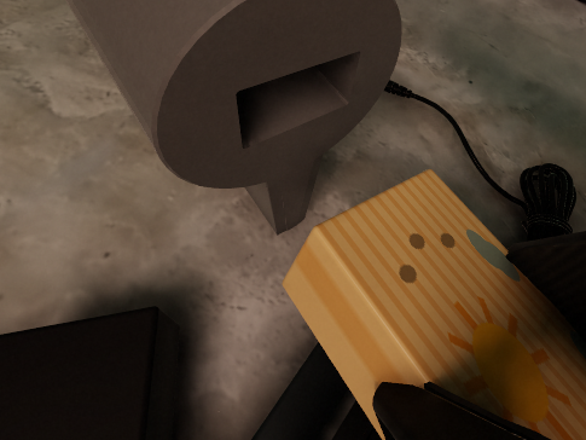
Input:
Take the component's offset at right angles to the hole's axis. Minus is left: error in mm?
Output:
-6.1 mm

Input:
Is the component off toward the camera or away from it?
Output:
toward

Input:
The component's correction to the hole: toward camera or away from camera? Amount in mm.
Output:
Away from camera, 7.2 mm.

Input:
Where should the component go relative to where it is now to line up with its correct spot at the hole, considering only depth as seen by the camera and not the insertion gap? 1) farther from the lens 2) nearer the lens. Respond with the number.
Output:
1
